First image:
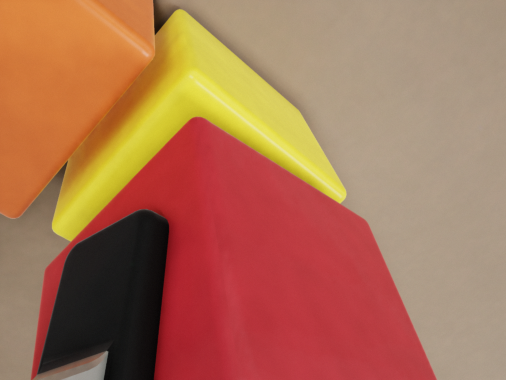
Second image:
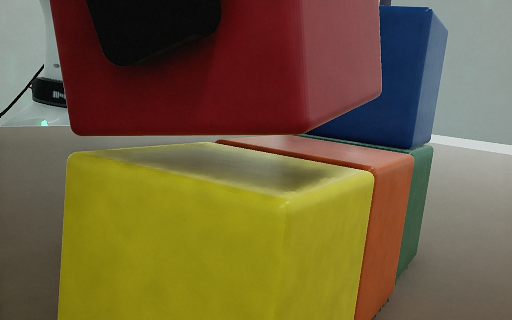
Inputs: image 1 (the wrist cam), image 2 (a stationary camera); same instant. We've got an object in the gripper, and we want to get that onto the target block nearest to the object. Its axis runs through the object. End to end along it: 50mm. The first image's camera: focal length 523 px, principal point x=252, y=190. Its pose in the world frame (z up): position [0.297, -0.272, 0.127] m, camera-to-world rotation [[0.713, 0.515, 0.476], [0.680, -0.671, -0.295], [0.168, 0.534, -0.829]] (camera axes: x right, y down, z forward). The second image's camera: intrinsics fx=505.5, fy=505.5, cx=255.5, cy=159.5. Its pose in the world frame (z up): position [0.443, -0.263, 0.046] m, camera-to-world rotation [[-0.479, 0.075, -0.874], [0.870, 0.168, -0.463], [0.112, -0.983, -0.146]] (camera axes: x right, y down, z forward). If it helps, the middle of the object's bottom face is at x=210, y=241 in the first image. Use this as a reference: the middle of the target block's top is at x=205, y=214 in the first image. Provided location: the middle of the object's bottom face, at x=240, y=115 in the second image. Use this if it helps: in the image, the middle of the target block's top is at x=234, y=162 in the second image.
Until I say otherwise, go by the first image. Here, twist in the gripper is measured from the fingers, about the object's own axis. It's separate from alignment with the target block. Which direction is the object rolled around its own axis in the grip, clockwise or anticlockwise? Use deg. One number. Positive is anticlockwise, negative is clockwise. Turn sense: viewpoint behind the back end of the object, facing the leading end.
5

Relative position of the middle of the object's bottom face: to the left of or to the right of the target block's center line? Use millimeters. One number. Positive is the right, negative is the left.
0

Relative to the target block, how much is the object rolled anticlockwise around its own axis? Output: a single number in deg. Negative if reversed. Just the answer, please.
2

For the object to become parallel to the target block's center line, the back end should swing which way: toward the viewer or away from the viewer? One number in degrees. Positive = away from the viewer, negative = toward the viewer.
-12

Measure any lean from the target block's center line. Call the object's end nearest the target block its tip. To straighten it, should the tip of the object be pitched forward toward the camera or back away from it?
The tip should be pitched back away from the camera.
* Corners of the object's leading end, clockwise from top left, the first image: x=195, y=107, x=368, y=218, x=220, y=326, x=42, y=266
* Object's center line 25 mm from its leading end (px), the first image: x=227, y=347
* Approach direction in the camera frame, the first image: [-0.17, -0.53, 0.83]
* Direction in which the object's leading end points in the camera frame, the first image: [-0.18, -0.70, 0.69]
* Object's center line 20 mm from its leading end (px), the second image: x=231, y=19
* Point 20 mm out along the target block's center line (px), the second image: x=244, y=69
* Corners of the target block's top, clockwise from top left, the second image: x=63, y=150, x=205, y=140, x=377, y=171, x=289, y=202
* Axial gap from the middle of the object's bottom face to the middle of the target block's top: 10 mm
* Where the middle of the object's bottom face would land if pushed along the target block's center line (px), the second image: x=235, y=162
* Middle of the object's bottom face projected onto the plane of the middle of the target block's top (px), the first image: x=206, y=214
